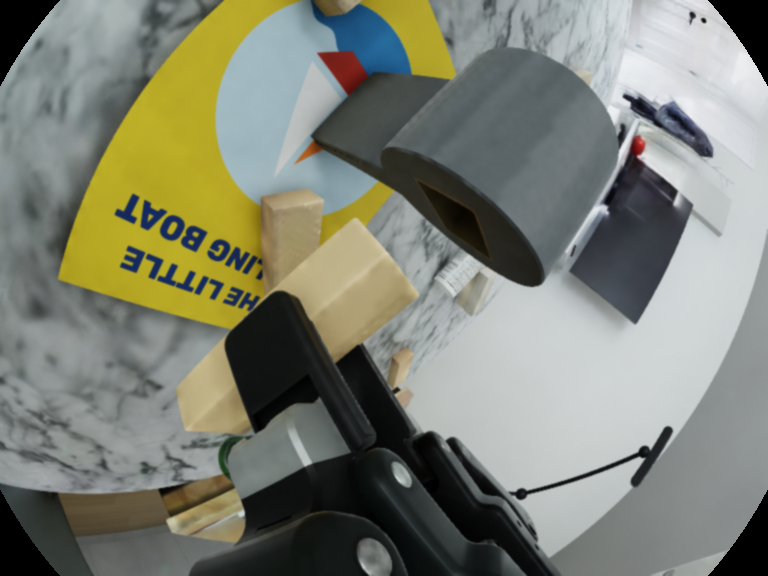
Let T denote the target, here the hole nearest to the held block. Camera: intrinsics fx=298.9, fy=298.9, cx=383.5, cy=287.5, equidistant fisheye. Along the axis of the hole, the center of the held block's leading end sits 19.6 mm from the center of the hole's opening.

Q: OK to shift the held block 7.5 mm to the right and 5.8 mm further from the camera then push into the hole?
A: Not yet. Swing the held block's tail end 11° to the right, pivoting on its leading end. Then make that move, and slide it straight in.
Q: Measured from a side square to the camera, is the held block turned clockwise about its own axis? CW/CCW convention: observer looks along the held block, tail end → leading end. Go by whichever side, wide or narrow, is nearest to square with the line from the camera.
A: no
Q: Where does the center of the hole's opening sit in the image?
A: (457, 222)
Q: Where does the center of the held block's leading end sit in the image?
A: (390, 258)
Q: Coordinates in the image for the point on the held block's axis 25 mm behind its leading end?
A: (316, 320)
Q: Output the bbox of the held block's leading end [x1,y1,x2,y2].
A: [354, 215, 421, 296]
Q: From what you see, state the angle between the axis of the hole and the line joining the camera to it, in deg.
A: 76
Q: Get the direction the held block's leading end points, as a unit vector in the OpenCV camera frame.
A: [0.77, -0.64, -0.06]
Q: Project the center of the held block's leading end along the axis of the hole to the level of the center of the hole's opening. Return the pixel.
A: (439, 200)
